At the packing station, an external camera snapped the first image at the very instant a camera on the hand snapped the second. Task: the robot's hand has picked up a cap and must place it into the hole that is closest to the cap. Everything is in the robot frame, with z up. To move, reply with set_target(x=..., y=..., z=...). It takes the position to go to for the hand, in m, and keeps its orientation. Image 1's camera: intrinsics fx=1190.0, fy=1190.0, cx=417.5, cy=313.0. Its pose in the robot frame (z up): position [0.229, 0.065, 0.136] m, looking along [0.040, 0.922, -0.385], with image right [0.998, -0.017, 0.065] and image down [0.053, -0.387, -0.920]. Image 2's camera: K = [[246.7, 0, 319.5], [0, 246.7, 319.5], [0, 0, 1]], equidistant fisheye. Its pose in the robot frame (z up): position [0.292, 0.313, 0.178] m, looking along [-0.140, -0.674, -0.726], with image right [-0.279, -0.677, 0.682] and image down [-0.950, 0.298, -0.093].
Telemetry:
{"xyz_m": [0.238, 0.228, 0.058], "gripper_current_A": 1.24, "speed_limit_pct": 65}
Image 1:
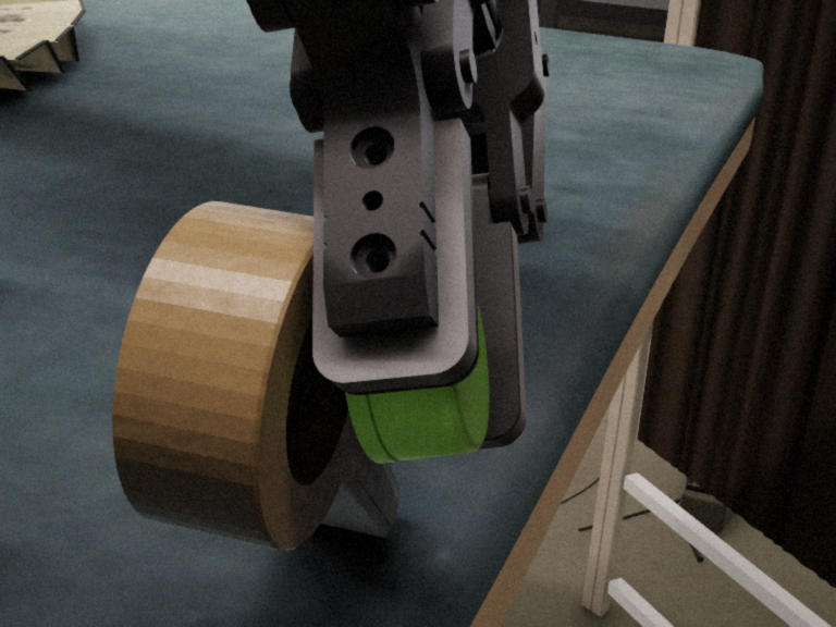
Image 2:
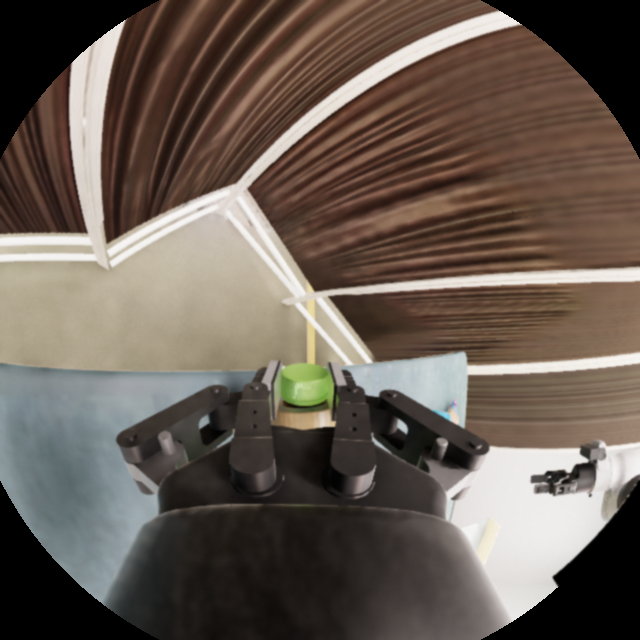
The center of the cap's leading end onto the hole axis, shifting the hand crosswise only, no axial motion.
set_target(x=0.237, y=0.225, z=0.054)
